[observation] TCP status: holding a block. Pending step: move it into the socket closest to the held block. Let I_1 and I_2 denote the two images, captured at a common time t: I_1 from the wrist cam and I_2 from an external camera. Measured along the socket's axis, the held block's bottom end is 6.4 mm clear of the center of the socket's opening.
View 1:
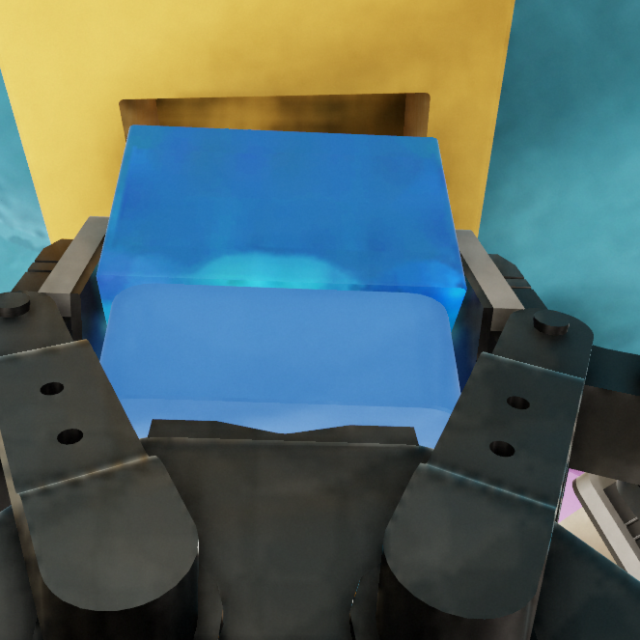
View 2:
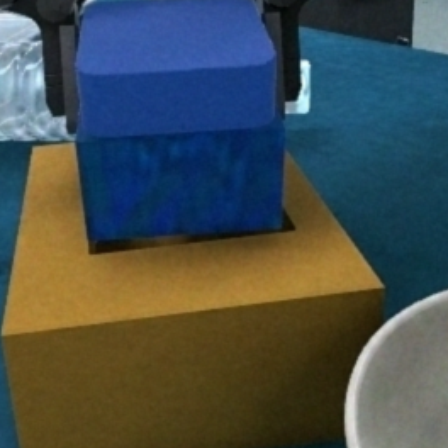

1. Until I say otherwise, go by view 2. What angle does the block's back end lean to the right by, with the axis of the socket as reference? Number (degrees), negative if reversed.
+1

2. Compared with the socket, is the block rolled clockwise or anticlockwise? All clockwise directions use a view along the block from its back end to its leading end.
Clockwise

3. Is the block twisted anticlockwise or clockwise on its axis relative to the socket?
Clockwise

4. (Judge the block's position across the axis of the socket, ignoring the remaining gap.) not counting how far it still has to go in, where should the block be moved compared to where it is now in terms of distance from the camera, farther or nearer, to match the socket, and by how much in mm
nearer, 1.0 mm

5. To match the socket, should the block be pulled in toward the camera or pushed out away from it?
Pulled in

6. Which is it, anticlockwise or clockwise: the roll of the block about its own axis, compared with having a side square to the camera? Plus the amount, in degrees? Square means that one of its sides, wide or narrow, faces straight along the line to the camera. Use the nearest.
Anticlockwise, 2°

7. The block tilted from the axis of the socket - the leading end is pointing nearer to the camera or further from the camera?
Further
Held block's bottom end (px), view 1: [279, 232]
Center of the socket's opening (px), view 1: [279, 217]
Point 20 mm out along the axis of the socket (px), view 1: [277, 276]
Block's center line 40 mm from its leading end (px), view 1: [275, 390]
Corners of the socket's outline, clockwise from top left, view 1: [117, 98], [431, 92], [410, 314], [158, 317]
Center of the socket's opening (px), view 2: [180, 195]
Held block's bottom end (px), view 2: [178, 177]
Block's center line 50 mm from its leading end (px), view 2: [172, 51]
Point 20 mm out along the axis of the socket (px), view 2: [176, 144]
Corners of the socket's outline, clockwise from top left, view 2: [86, 166], [249, 149], [297, 230], [88, 255]
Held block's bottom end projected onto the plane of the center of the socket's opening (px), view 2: [179, 193]
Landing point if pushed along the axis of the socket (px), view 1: [279, 214]
